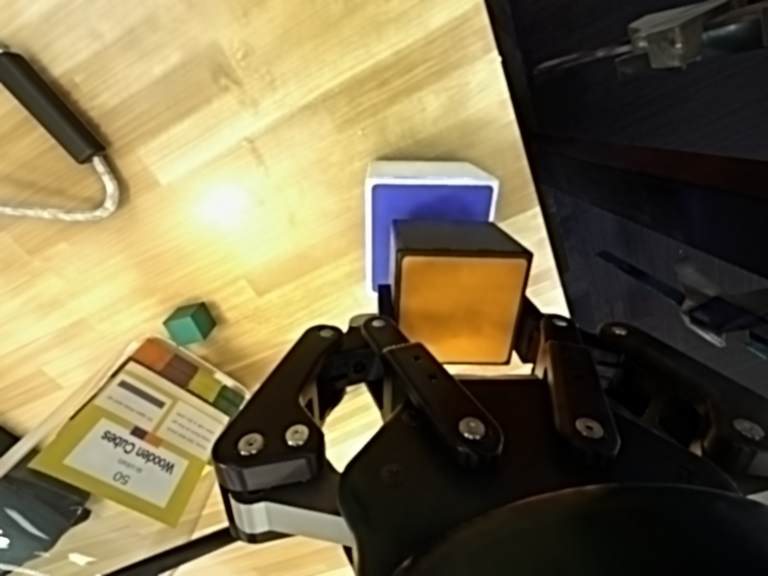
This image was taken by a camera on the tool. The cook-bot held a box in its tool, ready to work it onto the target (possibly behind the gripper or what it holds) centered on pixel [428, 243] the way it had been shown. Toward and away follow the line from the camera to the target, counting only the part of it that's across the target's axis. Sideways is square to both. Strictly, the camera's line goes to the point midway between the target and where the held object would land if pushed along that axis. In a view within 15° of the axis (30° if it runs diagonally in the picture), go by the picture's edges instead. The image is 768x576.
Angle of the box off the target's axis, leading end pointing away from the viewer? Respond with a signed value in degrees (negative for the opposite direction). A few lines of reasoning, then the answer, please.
Leading end at (437,267)
50 mm back along its center line: (456,308)
If it were straight, that would be at (455,314)
The difference has a component of 4.8 px toward the viewer
At about 1.97 px/mm, that's 4.8 / 1.97 = 2.4 mm
Its rear end leans asin(2.4 / 50) = 3° that way, so its leading end points away from the viewer
Answer: 3

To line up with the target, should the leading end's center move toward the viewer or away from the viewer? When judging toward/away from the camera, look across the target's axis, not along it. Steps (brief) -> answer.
Leading end at (437,267), target at (428,243)
Gap along the axis ≈ 9.8 mm
Pushed straight on, it lands at (435,260)
Its miss has a component of 18.7 px away from the viewer
Scale that way ≈ 1.6 px/mm
Offset = 18.7 / 1.6 = 11.7 mm
Answer: toward

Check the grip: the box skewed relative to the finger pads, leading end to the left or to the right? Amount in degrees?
0°

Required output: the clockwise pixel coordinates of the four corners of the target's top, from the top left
(365,177), (500,179), (481,297), (366,297)

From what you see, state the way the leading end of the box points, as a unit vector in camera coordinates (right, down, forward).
[-0.01, -0.41, 0.91]

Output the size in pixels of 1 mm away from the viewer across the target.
1.6
